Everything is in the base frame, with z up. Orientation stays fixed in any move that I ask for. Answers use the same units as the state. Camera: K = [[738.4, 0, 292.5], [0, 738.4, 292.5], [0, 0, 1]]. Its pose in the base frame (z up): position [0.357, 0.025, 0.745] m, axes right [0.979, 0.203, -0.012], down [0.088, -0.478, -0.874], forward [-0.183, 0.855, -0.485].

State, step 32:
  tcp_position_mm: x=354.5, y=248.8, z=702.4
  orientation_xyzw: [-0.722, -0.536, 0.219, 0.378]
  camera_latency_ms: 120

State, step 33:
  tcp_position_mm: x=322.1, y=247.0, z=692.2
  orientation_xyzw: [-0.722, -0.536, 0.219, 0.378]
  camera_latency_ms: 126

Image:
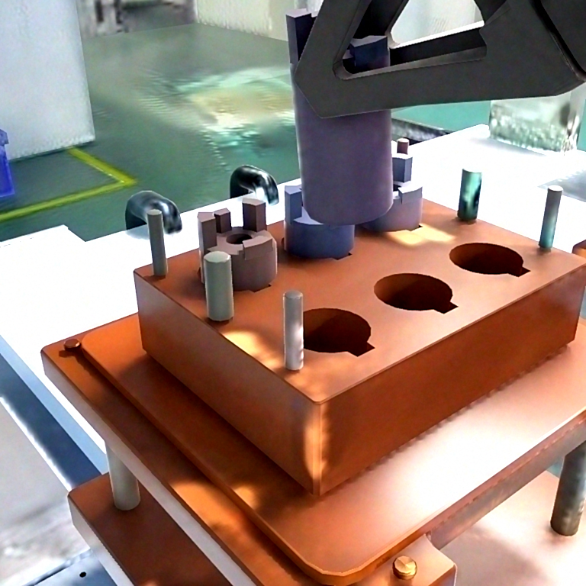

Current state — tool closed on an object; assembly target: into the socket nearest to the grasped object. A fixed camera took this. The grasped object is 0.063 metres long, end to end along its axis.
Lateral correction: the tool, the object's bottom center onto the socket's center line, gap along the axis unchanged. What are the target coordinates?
x=319.7, y=233.5, z=692.2
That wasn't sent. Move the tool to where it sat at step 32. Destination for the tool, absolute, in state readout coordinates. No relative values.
x=354.5, y=248.8, z=702.4
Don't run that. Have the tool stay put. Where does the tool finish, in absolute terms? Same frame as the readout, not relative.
x=322.1, y=247.0, z=692.2
